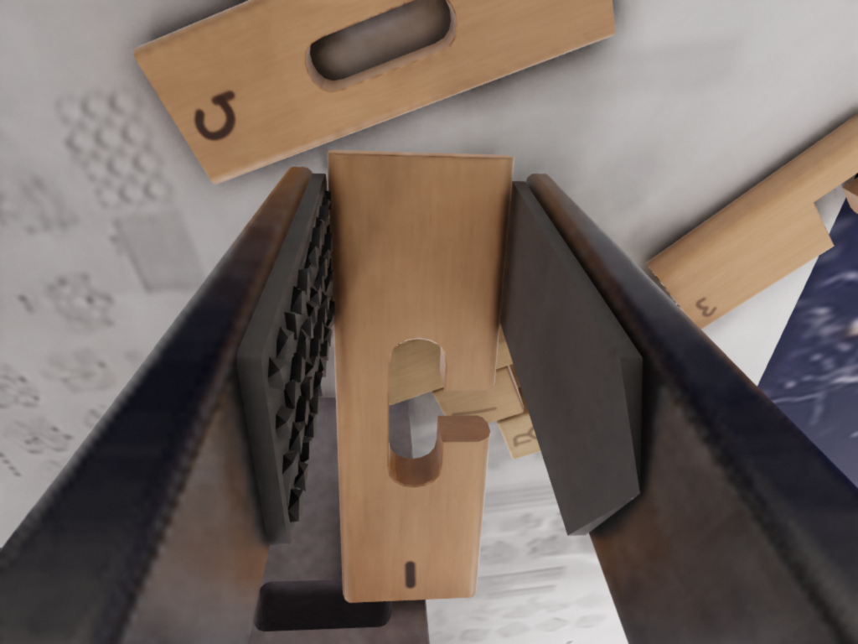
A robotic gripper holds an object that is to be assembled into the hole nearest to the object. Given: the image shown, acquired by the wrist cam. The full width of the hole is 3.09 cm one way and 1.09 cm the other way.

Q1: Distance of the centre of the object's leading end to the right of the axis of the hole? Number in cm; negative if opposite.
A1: 1.84

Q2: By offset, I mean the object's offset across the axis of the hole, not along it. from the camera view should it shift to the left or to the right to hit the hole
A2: to the left

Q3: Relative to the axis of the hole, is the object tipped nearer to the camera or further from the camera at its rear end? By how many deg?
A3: 15° further

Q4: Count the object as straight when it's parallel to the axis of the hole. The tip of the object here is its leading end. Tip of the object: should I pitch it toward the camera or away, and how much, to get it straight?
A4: Away, 15°

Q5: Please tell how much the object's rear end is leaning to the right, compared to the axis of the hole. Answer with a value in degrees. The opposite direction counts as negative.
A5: -6

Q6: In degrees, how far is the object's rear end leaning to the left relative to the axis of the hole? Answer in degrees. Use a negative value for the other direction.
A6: 6

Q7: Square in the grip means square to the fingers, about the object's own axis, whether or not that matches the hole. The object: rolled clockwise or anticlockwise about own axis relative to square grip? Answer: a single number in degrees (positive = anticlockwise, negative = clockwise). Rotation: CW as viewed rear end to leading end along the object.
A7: 1

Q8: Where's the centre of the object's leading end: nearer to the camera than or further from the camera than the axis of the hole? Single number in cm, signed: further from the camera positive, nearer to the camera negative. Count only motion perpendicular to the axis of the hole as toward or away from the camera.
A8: 0.12

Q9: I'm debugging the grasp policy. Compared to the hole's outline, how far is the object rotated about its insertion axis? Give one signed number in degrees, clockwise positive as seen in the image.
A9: 2°

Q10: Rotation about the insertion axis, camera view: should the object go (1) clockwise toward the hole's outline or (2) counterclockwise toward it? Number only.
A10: 2
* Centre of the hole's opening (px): (324, 603)
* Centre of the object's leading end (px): (410, 584)
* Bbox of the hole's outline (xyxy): [253, 578, 392, 631]
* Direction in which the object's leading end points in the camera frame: [-0.03, 0.93, 0.36]
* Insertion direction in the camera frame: [-0.14, 0.80, 0.59]
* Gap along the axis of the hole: 1.05 cm
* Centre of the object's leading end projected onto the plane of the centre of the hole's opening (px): (404, 607)
